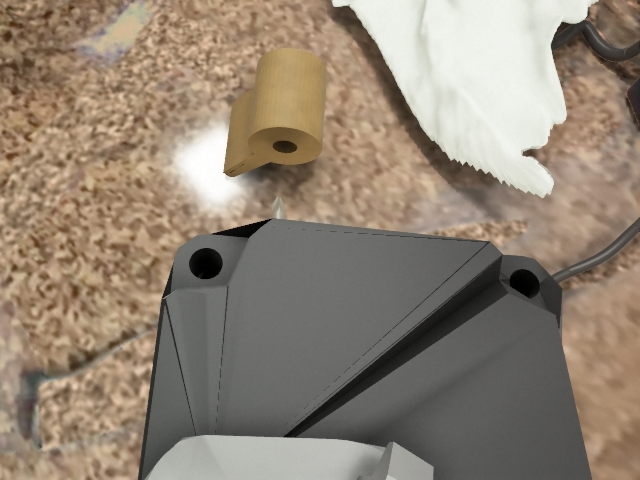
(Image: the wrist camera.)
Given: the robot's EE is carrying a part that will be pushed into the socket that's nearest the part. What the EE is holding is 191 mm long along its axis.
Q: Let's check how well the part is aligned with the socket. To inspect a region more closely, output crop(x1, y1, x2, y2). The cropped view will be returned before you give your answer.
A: crop(220, 120, 340, 240)
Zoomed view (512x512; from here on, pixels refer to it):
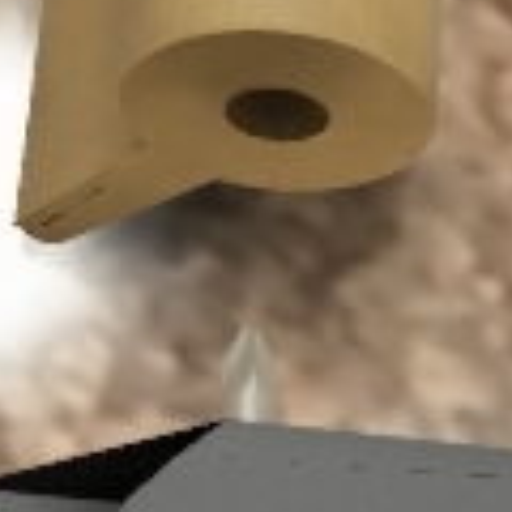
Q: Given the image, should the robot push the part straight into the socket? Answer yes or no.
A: No. Tilt the part's back end 2.9° left and 17.2° away from the camera, pivoting on its leading end. Move the part 4 mm away from the camera. Then slide it straight in.
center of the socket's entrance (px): (277, 115)
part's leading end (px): (250, 327)
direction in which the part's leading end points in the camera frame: [-0.03, -0.79, 0.61]
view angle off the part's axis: 47.9°
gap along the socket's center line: 25 mm
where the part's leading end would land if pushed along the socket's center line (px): (272, 91)
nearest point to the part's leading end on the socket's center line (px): (256, 347)
